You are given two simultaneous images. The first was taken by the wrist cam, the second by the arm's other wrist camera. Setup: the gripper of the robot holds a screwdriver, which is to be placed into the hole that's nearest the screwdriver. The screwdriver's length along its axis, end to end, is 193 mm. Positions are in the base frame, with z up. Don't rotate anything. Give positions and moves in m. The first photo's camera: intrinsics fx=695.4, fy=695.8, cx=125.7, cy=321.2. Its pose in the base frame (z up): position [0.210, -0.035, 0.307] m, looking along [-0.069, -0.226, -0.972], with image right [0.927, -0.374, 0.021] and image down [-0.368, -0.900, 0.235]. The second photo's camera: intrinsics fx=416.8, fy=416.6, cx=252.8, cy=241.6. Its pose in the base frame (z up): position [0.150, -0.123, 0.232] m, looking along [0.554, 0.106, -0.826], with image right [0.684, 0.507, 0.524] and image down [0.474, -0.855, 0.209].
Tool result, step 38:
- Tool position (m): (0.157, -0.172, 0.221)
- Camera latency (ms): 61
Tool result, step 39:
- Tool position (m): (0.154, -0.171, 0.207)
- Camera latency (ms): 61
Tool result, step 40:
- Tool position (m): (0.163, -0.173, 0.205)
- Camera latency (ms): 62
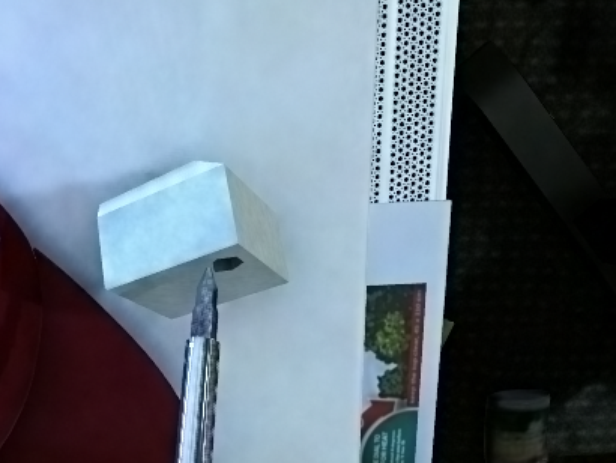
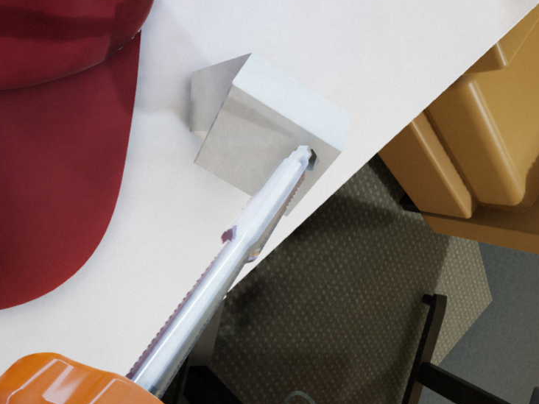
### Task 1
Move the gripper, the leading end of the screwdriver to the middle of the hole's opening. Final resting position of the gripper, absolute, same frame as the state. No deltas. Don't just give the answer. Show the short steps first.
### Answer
Now at (0.163, -0.173, 0.205)
Move by (0.005, -0.002, -0.005)
x: 0.163 + 0.005 = 0.168
y: -0.173 - 0.002 = -0.175
z: 0.205 - 0.005 = 0.200
Answer: (0.168, -0.175, 0.200)

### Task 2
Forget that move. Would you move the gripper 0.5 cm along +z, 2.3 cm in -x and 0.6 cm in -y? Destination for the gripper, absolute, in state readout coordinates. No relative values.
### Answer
(0.140, -0.179, 0.210)

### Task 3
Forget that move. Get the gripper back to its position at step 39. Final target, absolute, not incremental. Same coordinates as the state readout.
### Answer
(0.154, -0.171, 0.207)
